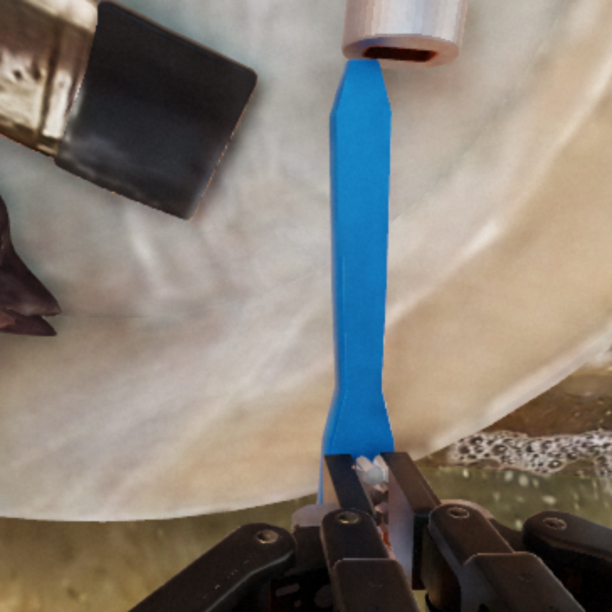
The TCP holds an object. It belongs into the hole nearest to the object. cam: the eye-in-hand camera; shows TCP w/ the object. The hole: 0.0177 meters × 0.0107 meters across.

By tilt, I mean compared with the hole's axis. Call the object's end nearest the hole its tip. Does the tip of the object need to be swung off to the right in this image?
Yes.
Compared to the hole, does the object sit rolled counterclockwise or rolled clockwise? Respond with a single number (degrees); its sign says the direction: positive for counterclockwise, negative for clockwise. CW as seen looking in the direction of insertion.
-5
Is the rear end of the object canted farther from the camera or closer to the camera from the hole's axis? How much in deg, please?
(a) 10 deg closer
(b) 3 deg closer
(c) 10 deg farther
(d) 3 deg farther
b
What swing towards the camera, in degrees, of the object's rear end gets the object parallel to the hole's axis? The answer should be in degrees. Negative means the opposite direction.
-3
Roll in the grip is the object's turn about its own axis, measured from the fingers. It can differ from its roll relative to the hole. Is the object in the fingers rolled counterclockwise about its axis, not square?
No
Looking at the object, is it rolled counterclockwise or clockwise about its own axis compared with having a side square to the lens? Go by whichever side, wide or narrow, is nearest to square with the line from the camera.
Clockwise
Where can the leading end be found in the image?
(360, 62)
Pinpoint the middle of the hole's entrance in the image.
(399, 54)
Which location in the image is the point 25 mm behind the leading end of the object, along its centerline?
(360, 162)
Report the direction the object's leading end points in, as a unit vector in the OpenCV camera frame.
[-0.03, -0.98, -0.21]
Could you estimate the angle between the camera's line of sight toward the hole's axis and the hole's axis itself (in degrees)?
76
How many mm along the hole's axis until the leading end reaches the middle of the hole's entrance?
2 mm
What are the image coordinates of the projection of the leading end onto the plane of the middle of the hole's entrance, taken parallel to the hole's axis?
(361, 53)
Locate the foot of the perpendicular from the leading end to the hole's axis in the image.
(398, 63)
